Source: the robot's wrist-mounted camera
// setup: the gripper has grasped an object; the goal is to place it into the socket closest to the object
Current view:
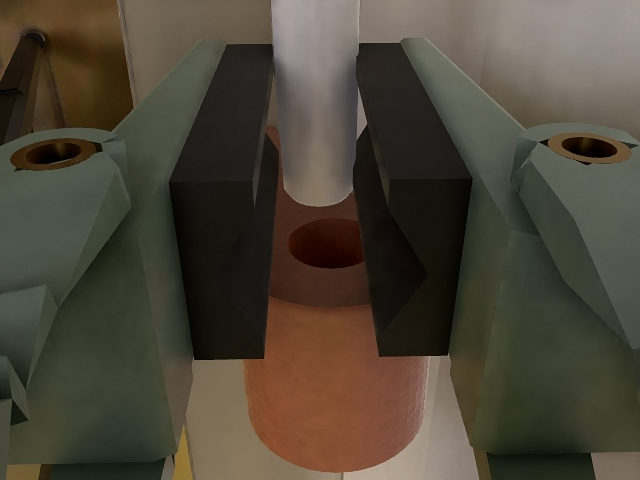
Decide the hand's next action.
Move the object 2 mm right and 3 mm away from the camera. Then slide it straight in.

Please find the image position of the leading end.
[319, 192]

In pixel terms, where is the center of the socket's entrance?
[333, 241]

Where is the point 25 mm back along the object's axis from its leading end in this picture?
[316, 45]

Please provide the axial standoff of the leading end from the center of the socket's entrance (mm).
12 mm

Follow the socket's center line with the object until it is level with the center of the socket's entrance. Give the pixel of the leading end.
[321, 250]

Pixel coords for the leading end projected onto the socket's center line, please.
[332, 184]

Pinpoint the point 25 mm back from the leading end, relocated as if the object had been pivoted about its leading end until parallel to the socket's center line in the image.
[314, 45]

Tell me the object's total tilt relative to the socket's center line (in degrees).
0 deg
